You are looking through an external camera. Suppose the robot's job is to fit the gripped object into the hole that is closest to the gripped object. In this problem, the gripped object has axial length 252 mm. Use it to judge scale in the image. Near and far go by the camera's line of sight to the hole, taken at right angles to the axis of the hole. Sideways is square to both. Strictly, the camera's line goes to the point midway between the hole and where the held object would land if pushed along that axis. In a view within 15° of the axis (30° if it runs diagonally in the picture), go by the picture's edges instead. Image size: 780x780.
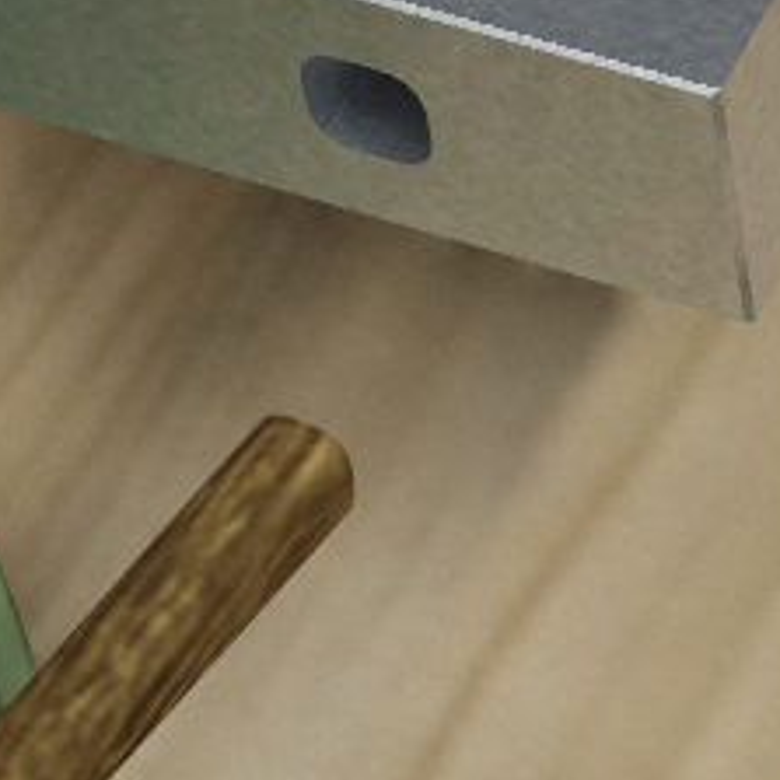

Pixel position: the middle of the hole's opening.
(366, 110)

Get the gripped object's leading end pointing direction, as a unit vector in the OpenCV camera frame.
[0.51, -0.63, 0.58]

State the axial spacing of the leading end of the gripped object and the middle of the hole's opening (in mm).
25.9 mm

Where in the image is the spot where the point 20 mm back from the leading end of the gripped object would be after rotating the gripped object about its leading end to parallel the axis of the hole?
(172, 693)

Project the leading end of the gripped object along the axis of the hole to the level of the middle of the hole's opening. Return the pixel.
(484, 168)

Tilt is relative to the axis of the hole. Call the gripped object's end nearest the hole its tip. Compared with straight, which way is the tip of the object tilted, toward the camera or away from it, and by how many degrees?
Away from the camera, 3°

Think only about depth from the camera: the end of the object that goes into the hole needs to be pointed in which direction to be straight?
Toward the camera

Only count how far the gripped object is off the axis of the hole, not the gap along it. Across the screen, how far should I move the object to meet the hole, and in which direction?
8.6 mm to the left

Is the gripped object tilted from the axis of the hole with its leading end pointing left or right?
right

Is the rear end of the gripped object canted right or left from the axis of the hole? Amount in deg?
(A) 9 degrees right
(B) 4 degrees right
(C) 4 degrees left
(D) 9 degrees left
D
